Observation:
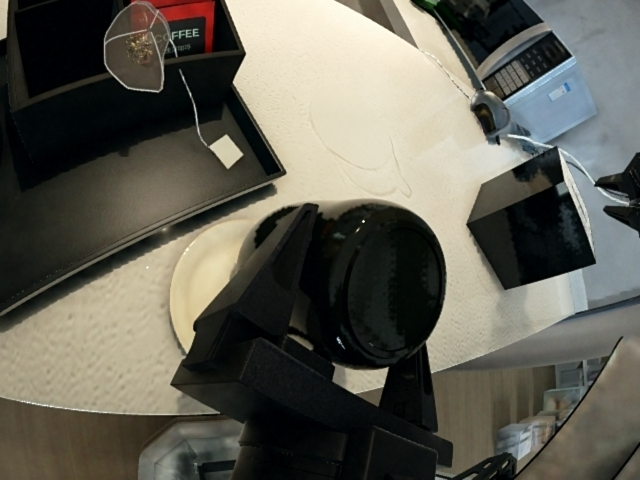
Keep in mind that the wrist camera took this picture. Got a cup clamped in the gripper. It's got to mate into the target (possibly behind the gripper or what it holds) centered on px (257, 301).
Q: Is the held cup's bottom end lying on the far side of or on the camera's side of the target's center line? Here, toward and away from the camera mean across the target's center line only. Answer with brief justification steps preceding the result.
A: Leading end at (301, 271), target at (257, 301)
Gap along the axis ≈ 17.9 mm
Pushed straight in, it lands at (289, 277)
Its miss has a component of 39.1 px away from the camera
Scale that way ≈ 1.32 px/mm
Offset = 39.1 / 1.32 = 29.6 mm
Final answer: Far side
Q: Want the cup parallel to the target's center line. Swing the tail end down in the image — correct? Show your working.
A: Leading end at (301, 271)
50 mm back along its center line: (344, 280)
If it were straight, that would be at (346, 250)
The difference has a component of 26.2 px down in the image
At about 1.93 px/mm, that's 26.2 / 1.93 = 13.6 mm
Its tail end leans asin(13.6 / 50) = 16° that way, so its leading end points up in the image
Final answer: No
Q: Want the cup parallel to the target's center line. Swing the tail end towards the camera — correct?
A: No
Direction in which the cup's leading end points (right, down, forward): [-0.50, 0.00, 0.87]
